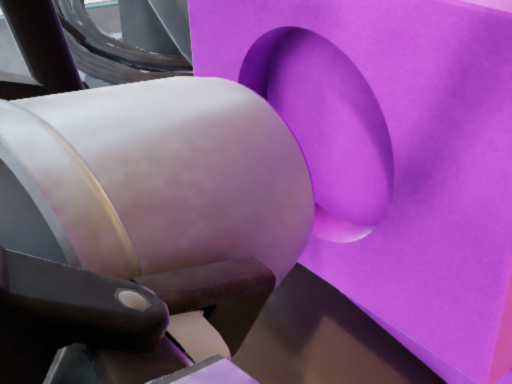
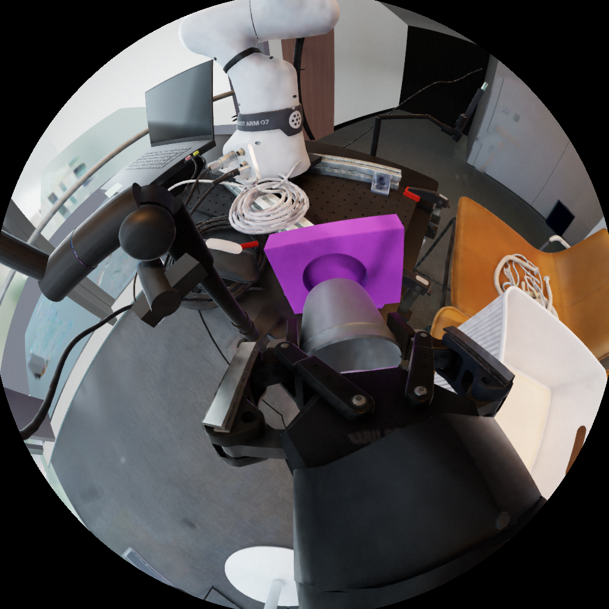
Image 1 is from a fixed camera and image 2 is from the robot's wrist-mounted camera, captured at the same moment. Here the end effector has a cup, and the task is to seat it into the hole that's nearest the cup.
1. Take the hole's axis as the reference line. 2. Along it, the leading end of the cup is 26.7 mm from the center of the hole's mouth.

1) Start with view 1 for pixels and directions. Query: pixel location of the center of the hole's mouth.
x=306, y=138
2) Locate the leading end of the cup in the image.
x=234, y=178
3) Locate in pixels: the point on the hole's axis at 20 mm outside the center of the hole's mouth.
x=253, y=161
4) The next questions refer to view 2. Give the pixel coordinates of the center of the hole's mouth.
x=335, y=279
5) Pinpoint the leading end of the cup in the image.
x=335, y=301
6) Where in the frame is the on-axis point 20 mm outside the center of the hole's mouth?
x=335, y=294
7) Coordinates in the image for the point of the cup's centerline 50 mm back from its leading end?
x=345, y=345
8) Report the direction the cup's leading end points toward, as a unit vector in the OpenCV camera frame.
[-0.05, -0.68, 0.74]
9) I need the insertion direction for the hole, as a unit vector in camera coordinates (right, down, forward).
[0.08, -0.76, 0.64]
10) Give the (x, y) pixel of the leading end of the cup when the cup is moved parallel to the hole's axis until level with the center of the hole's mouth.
x=335, y=281
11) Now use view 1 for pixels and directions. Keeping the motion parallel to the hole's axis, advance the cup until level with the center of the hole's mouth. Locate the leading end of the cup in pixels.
x=305, y=147
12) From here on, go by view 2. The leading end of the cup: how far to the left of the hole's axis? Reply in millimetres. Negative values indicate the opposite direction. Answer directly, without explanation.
-0.2
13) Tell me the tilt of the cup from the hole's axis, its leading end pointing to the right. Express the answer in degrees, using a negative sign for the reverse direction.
-8
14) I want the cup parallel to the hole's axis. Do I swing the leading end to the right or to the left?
right
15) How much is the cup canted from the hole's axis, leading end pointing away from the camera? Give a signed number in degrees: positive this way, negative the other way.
7
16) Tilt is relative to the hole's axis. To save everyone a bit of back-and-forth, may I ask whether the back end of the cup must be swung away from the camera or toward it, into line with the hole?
Away
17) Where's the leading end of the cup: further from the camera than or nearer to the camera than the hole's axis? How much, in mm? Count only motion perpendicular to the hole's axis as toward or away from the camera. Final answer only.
further, 3.0 mm
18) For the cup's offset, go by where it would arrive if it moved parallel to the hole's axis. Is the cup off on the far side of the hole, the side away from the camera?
Yes
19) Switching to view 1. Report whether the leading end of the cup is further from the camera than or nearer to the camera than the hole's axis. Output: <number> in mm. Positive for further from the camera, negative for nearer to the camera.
2.0
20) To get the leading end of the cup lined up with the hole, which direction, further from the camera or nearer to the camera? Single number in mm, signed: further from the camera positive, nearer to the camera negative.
-2.0
